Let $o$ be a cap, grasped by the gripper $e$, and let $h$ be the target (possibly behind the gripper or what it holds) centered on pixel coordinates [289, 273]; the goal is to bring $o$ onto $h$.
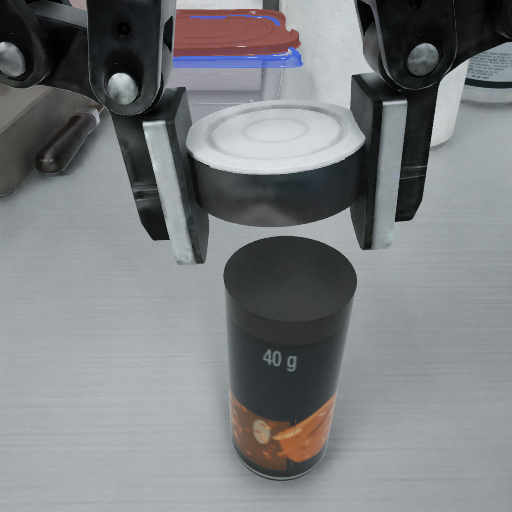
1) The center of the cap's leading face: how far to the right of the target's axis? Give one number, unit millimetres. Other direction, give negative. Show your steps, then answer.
Leading end at [277, 181], target at [289, 273]
Gap along the axis ≈ 36.6 mm
Pushed straight on, it lands at [273, 295]
Its miss has a component of 15.3 px to the left
Scale that way ≈ 3.4 px/mm
Offset = 15.3 / 3.4 = 4.5 mm
=> -4.5
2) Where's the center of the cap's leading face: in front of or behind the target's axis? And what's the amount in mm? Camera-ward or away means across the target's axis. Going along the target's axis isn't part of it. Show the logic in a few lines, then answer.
Leading end at [277, 181], target at [289, 273]
Gap along the axis ≈ 36.6 mm
Pushed straight on, it lands at [273, 295]
Its miss has a component of 23.0 px toward the viewer
Scale that way ≈ 2.21 px/mm
Offset = 23.0 / 2.21 = 10.4 mm
=> 10.4 mm in front
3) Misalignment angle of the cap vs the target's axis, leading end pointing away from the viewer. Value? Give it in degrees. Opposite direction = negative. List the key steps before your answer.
Leading end at [277, 181]
10 mm back along its center line: [275, 141]
If it were straight, that would be at [279, 141]
The difference has a component of 0.2 px away from the viewer
At about 1.81 px/mm, that's 0.2 / 1.81 = 0.1 mm
Its top leans asin(0.1 / 10) = 1° that way, so its leading end points toward the viewer
=> -1
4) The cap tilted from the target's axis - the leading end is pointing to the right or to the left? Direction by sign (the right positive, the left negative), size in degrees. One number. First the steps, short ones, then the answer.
Leading end at [277, 181]
10 mm back along its center line: [275, 141]
If it were straight, that would be at [279, 141]
The difference has a component of 3.5 px to the left
At about 4.44 px/mm, that's 3.5 / 4.44 = 0.8 mm
Its top leans asin(0.8 / 10) = 5° that way, so its leading end points to the right
=> 5
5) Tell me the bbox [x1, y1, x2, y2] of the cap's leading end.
[193, 147, 364, 227]
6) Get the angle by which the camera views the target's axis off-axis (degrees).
51
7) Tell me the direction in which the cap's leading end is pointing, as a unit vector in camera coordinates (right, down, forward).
[0.07, 0.81, 0.59]
